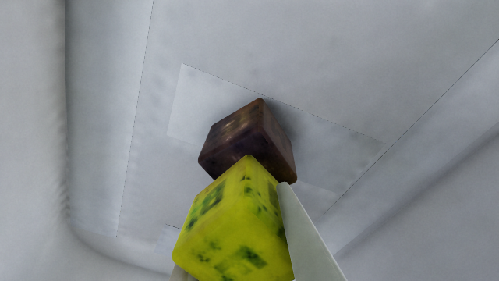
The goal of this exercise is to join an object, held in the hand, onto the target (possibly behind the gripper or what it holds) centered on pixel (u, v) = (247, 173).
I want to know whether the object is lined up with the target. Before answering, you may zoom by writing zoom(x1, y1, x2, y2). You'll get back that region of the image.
zoom(130, 11, 400, 281)
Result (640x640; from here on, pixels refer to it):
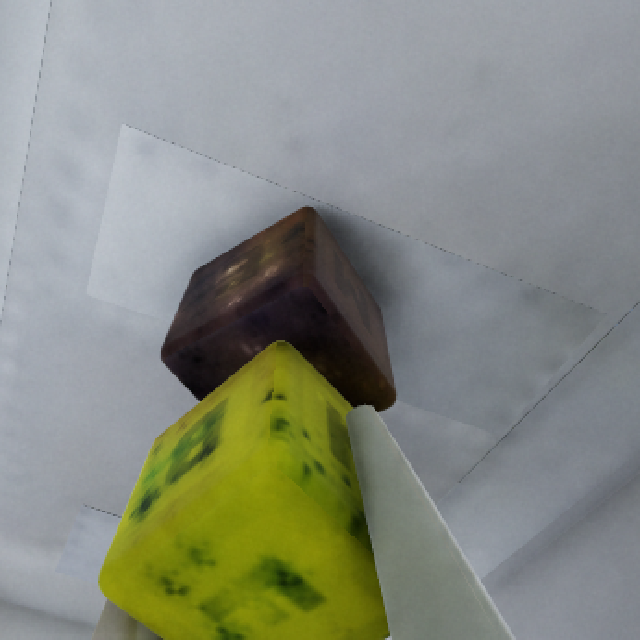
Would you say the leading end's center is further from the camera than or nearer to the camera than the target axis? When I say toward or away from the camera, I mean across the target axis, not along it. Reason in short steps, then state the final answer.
Leading end at (276, 444), target at (278, 384)
Gap along the axis ≈ 4.7 mm
Pushed straight on, it lands at (277, 427)
Its miss has a component of 43.1 px further from the camera
Scale that way ≈ 3.6 px/mm
Offset = 43.1 / 3.6 = 12.0 mm
Answer: further
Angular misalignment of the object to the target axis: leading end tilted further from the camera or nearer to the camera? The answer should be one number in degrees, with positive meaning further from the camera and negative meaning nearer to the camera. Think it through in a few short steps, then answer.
If it were straight, the object would be seen about 47° from end-on
It's seen about 36° from end-on
Its tail end leans 47 - 36 = 11° nearer to the camera, so its leading end points further from the camera
Answer: +11
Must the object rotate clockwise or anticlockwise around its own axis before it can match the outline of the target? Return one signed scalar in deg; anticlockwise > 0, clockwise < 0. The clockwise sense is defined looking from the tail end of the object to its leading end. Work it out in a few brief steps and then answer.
Across its leading end, its midline runs from (214, 387) to (332, 497)
Matched to the target, that would run from (225, 379) to (321, 503)
So it's rolled about 10° anticlockwise
Answer: -10
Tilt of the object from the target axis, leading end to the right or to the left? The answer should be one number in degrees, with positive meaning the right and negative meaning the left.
-1
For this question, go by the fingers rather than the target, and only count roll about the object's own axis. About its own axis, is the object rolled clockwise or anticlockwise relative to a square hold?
anticlockwise
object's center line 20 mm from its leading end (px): (271, 516)
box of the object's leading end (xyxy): [152, 331, 400, 539]
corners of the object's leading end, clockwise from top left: (152, 437), (281, 331), (400, 451), (271, 539)
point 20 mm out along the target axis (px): (271, 463)
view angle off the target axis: 41°
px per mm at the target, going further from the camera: 3.8
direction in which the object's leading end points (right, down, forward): [0.02, -0.37, 0.93]
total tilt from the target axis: 11°
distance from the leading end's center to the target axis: 12.0 mm
